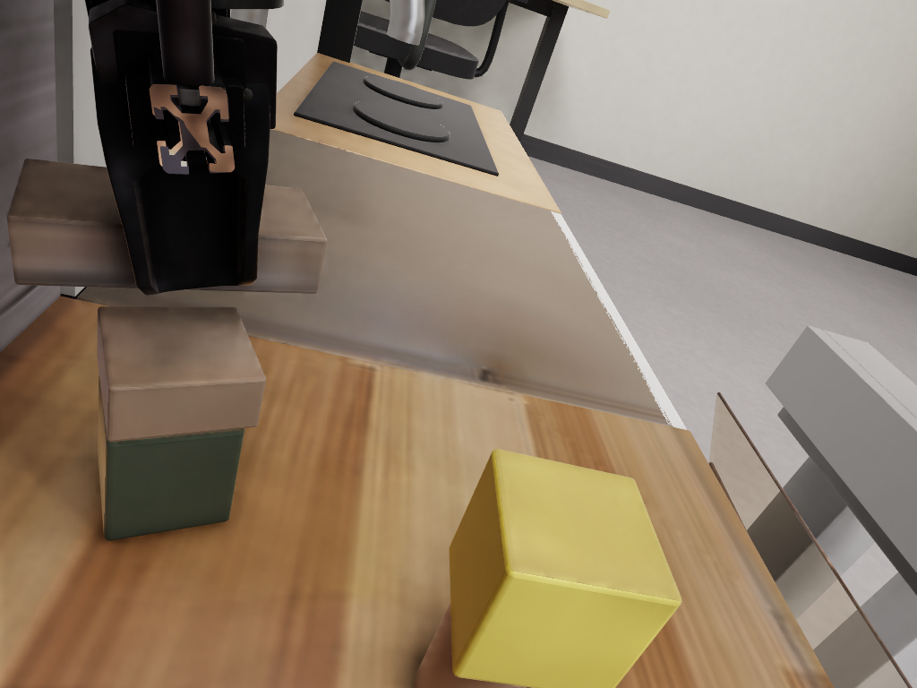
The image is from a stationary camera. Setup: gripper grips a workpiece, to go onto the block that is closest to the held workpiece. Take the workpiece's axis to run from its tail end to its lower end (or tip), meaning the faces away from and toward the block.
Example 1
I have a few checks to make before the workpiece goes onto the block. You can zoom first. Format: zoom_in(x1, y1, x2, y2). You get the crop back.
zoom_in(0, 130, 420, 550)
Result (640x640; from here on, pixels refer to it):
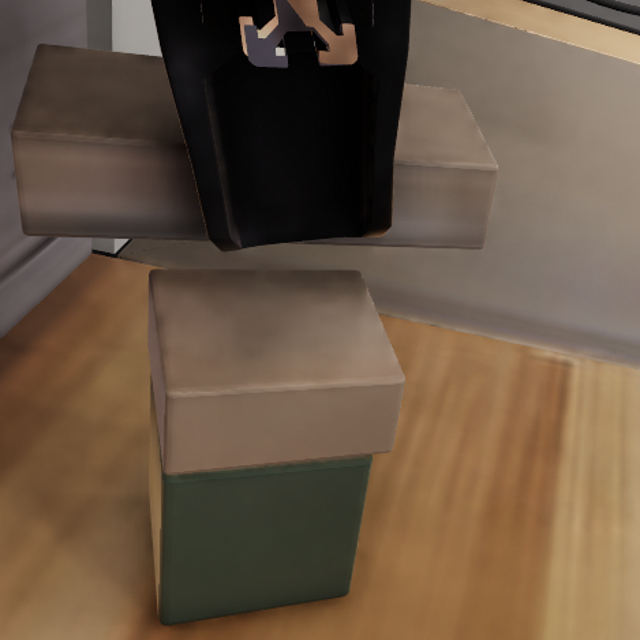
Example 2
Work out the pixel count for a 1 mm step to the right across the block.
7.7
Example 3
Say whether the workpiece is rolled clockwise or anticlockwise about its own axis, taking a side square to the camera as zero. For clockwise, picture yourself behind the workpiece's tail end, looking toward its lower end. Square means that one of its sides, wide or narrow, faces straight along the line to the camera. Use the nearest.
anticlockwise
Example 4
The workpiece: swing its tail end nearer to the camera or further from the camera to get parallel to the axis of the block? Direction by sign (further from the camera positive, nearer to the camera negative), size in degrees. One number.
+1.2
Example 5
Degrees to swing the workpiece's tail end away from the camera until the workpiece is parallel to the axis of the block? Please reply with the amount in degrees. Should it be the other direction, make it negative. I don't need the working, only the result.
+1.2
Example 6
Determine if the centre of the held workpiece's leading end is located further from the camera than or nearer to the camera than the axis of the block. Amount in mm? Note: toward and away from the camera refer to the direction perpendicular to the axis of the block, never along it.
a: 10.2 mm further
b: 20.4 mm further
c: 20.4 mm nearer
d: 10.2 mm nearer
b
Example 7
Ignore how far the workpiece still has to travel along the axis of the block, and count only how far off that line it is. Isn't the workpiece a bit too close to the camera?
No
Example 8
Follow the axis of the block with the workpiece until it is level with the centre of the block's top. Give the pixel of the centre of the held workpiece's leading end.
(267, 247)
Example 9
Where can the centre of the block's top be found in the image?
(276, 322)
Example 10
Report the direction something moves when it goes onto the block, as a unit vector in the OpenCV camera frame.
[-0.30, 0.82, 0.49]
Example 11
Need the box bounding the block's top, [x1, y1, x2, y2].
[147, 265, 409, 394]
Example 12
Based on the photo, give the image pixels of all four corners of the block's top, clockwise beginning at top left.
(147, 265), (362, 267), (409, 380), (163, 394)
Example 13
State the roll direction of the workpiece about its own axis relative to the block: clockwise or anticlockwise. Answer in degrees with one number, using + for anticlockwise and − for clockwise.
-5.0
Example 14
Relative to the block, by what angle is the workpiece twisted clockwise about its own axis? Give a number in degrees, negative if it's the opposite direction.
+5.0
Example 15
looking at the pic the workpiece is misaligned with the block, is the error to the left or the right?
to the left
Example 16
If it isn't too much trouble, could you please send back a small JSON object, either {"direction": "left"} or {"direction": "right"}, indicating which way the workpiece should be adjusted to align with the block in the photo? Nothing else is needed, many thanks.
{"direction": "right"}
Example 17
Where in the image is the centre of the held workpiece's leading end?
(271, 196)
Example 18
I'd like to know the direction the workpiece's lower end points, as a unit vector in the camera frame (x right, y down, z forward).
[-0.27, 0.81, 0.52]
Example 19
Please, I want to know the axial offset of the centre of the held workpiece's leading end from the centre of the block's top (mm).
9.1
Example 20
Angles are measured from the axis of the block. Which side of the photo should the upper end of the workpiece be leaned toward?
The right.
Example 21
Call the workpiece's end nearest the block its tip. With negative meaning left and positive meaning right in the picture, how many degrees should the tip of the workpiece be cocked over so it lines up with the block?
-2.1°
